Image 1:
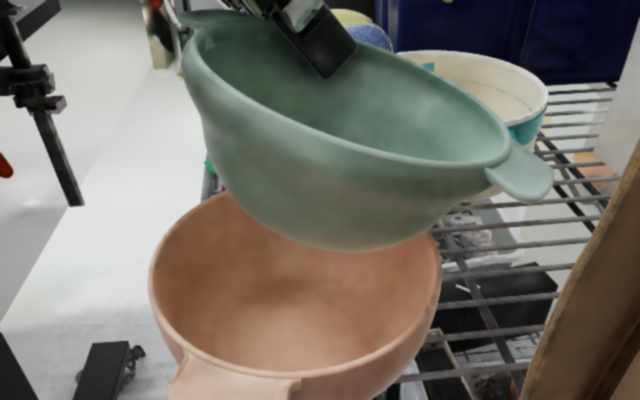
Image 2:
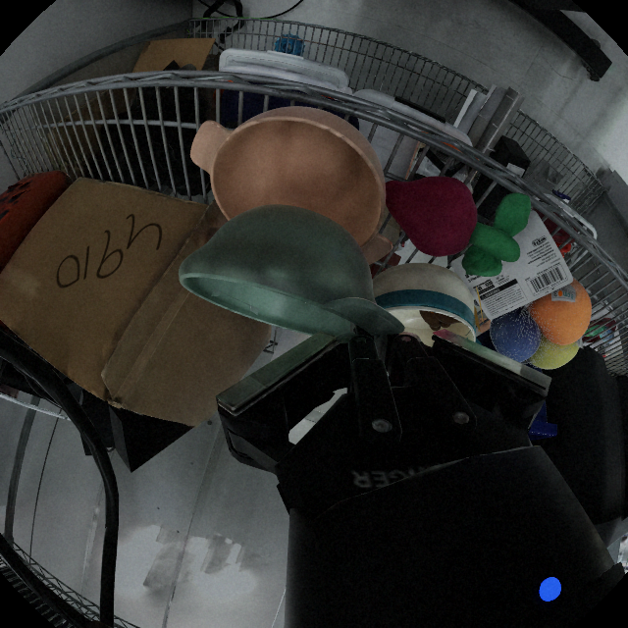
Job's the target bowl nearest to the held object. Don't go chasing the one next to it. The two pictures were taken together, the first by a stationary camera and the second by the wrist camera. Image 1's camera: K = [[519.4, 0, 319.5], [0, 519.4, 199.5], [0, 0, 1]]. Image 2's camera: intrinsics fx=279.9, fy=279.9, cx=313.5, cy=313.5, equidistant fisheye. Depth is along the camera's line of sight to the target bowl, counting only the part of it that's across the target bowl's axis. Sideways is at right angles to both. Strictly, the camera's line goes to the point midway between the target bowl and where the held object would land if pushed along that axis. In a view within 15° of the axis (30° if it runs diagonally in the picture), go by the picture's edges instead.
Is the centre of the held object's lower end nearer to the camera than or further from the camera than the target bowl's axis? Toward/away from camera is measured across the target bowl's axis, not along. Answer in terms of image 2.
Further
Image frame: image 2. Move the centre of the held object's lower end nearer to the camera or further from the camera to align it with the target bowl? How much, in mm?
Nearer, 8.0 mm
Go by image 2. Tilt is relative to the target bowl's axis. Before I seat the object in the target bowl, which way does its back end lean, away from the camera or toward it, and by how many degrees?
Away from the camera, by 17 degrees.
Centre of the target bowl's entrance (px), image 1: (296, 254)
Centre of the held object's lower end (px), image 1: (317, 193)
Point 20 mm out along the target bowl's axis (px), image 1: (294, 215)
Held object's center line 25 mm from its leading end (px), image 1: (335, 141)
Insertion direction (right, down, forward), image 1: [0.01, 0.81, 0.58]
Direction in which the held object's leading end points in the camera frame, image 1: [-0.29, 0.82, 0.50]
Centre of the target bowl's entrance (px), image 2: (291, 201)
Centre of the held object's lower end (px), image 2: (300, 238)
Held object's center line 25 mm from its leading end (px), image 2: (288, 274)
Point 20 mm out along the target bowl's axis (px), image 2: (281, 221)
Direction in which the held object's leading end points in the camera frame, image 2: [0.27, -0.95, 0.18]
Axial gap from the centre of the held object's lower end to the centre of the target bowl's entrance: 20.1 mm
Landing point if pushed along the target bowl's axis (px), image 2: (308, 218)
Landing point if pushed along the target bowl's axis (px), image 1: (317, 231)
